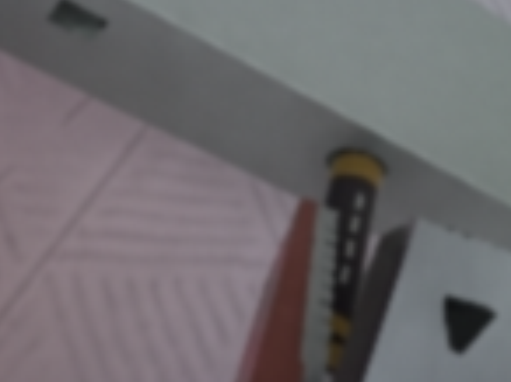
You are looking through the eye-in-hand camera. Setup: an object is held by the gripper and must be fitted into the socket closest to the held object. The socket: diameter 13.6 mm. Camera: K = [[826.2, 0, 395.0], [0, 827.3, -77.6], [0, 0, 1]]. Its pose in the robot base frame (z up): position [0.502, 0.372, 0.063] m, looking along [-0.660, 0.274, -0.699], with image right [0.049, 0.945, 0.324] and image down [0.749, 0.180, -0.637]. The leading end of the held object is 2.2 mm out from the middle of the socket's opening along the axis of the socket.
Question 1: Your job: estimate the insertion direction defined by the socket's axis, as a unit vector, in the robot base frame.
[-0.97, 0.22, 0.00]
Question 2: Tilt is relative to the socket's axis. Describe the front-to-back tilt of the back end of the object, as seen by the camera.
Leaning toward the camera
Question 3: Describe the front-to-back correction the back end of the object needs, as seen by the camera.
Leaning away from the camera
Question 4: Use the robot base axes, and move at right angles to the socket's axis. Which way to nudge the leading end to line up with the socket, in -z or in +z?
-z
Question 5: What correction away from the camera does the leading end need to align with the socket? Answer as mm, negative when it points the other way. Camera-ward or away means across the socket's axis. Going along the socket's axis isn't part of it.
5
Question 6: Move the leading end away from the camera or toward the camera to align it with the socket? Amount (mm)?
Away, 5 mm
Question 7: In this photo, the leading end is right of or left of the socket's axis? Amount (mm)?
0 mm
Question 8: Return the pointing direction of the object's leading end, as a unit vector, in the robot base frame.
[-0.96, 0.24, -0.11]
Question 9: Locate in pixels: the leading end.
(358,163)
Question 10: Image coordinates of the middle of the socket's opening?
(356,165)
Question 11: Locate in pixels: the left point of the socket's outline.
(325,158)
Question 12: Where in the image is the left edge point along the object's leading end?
(334,158)
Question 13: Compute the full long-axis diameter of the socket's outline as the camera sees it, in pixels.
63 px
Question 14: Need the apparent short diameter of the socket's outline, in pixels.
31 px
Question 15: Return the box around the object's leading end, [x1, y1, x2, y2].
[334, 148, 383, 179]
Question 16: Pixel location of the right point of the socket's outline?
(387,172)
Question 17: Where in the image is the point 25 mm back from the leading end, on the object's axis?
(334,276)
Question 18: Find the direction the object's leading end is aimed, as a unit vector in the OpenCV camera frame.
[0.15, -0.61, 0.78]
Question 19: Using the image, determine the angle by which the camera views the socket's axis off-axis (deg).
61.7 deg
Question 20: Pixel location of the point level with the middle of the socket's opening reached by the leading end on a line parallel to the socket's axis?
(360,154)
